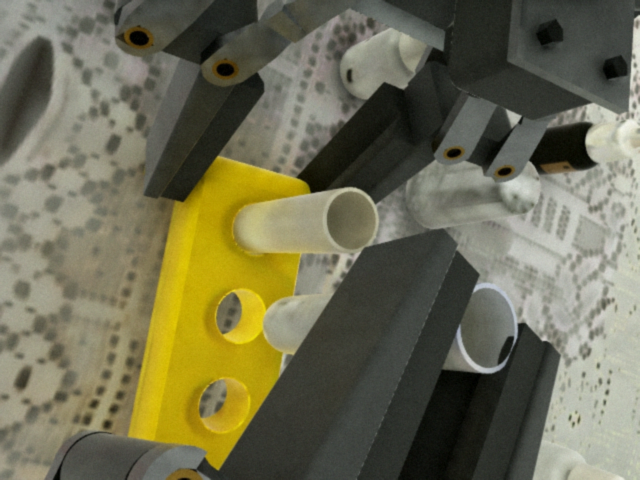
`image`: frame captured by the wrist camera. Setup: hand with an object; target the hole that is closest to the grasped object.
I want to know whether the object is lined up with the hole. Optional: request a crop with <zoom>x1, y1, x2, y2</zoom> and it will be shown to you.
<zoom>180, 250, 330, 400</zoom>
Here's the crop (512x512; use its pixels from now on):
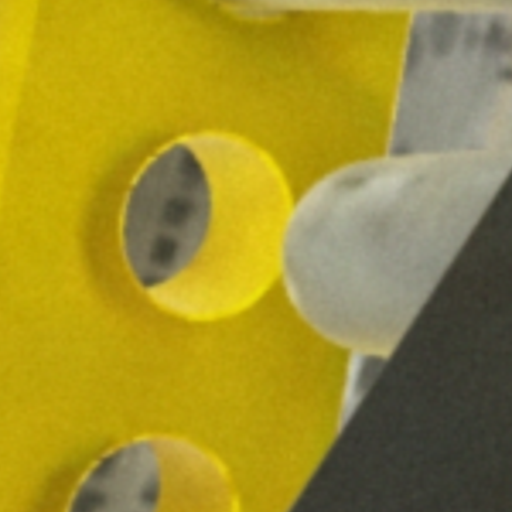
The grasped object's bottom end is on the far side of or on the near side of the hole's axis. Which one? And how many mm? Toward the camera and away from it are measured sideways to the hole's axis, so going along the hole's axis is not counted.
3.4 mm to the far side
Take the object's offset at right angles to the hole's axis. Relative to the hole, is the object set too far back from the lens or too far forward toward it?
Too far back from the lens, 3.4 mm.
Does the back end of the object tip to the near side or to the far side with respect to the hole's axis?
far side
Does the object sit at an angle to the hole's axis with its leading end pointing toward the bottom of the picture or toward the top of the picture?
down
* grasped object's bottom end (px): (343, 255)
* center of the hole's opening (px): (208, 225)
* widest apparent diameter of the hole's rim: 180 px
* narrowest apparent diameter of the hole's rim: 162 px
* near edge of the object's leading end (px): (274, 239)
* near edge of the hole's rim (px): (127, 206)
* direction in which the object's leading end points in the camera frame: [-0.56, 0.10, 0.82]
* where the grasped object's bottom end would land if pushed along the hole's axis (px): (242, 232)
